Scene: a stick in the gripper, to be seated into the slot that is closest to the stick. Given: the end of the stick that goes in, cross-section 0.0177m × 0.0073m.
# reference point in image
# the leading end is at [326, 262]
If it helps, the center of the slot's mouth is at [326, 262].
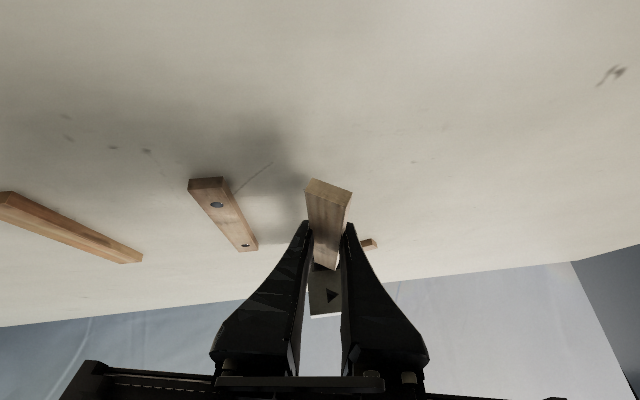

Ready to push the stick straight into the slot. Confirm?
Not yet. Roll the stick 31° anticlockwise, as seen from its tail end. Then push it straight in.
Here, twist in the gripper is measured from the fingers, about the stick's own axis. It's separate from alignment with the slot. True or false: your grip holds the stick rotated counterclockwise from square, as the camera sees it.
False
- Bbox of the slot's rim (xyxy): [313, 254, 340, 270]
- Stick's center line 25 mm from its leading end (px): [326, 253]
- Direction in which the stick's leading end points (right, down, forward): [0.01, 0.47, 0.88]
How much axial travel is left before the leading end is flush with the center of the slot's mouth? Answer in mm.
Unclear when looking along the axis: roughly 0 to 15 mm. A look from the side would settle it.
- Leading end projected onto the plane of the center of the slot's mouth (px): [326, 262]
